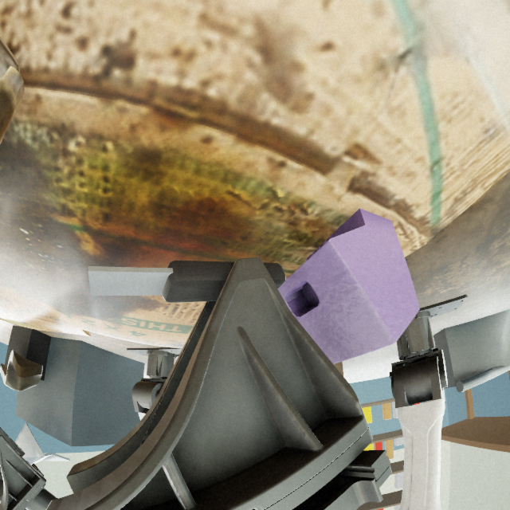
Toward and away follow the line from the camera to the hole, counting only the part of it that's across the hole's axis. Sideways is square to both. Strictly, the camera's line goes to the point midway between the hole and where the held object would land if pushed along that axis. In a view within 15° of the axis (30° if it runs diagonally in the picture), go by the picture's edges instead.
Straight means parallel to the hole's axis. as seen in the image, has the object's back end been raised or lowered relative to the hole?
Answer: it's been raised.
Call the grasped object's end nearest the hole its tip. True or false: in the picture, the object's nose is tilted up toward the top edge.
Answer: False
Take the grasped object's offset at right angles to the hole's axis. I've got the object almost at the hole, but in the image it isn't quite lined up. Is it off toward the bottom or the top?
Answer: top
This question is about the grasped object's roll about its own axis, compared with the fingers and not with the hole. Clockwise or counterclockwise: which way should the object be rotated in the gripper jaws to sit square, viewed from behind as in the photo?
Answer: Clockwise
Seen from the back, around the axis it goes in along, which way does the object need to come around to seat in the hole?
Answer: Clockwise
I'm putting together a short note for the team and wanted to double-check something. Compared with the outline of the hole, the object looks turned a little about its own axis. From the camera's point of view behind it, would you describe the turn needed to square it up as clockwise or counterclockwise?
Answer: Clockwise
